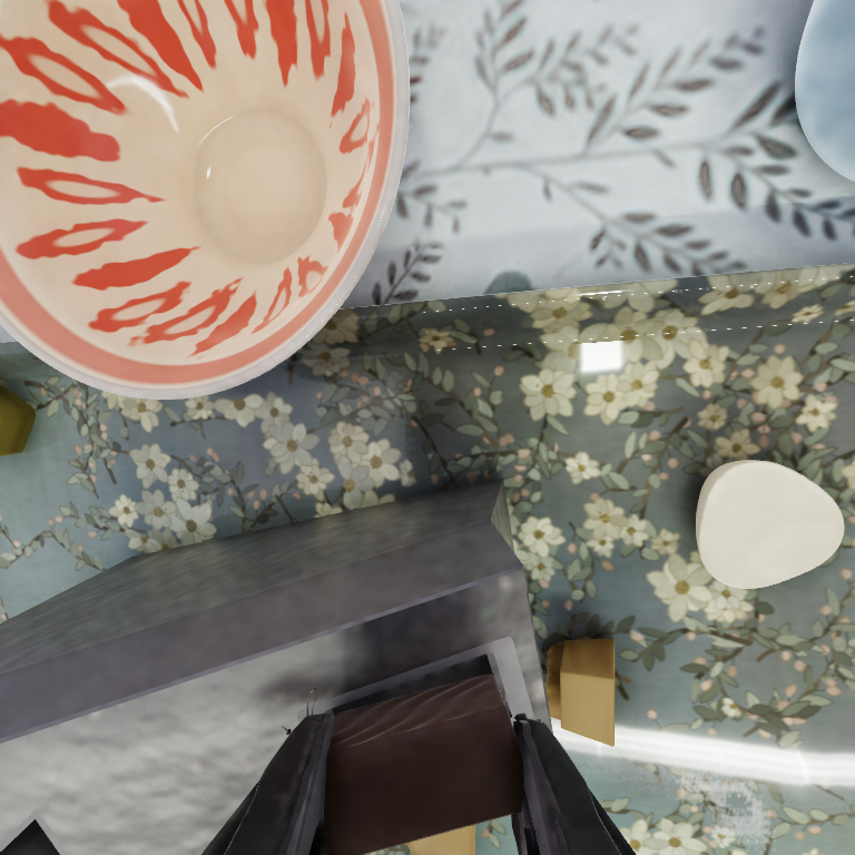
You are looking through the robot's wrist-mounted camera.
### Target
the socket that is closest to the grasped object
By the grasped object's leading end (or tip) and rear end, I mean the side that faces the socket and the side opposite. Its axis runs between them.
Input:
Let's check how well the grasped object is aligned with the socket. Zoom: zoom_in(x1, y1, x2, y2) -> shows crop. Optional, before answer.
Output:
zoom_in(220, 505, 570, 855)
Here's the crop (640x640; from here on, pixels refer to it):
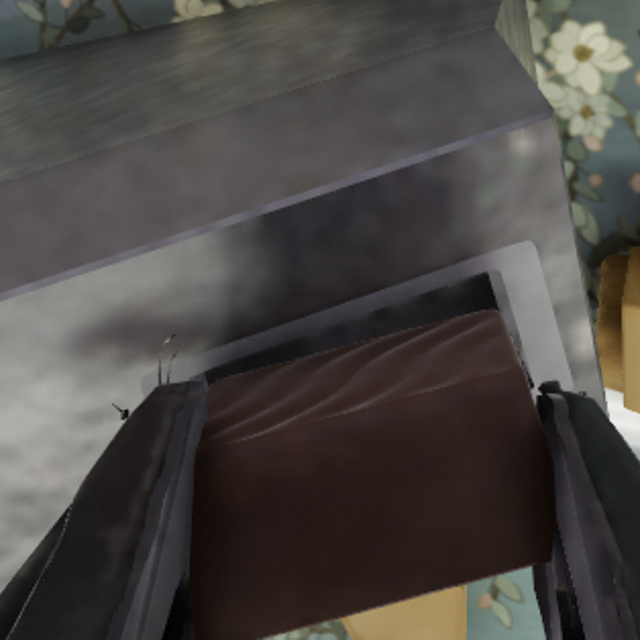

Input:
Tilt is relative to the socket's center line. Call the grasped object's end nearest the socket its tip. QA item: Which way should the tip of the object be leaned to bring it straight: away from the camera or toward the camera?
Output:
The tip should be leaned 28.9° toward the camera.

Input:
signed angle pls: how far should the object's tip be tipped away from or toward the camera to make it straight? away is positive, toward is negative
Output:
-28.9°

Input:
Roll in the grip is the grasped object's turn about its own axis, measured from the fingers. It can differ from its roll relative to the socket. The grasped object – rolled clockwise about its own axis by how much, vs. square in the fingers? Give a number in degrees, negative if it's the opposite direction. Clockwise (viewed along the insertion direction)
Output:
-15.5

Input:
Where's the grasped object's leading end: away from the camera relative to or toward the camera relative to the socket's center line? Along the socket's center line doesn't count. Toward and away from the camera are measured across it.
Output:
toward

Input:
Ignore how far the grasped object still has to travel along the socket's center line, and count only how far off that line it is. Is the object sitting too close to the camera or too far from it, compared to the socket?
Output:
Too close

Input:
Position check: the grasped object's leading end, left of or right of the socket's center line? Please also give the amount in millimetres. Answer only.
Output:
0.0 mm

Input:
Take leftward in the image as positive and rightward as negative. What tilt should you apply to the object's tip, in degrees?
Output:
6.4°

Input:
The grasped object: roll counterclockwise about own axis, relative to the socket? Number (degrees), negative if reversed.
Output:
-1.7

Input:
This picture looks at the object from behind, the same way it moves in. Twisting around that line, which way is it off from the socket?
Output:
Clockwise.

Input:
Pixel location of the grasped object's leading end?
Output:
(371, 410)

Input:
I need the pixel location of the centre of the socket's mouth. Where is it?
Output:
(364, 385)

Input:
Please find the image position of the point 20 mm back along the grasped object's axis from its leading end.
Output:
(368, 504)

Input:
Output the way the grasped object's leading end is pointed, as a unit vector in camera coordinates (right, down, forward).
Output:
[0.00, 0.16, 0.99]

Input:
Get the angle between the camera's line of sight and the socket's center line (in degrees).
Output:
47.4 degrees

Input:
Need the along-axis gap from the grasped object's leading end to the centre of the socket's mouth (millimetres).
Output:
5.2 mm

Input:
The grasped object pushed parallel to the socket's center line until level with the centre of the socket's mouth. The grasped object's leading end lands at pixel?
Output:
(361, 372)
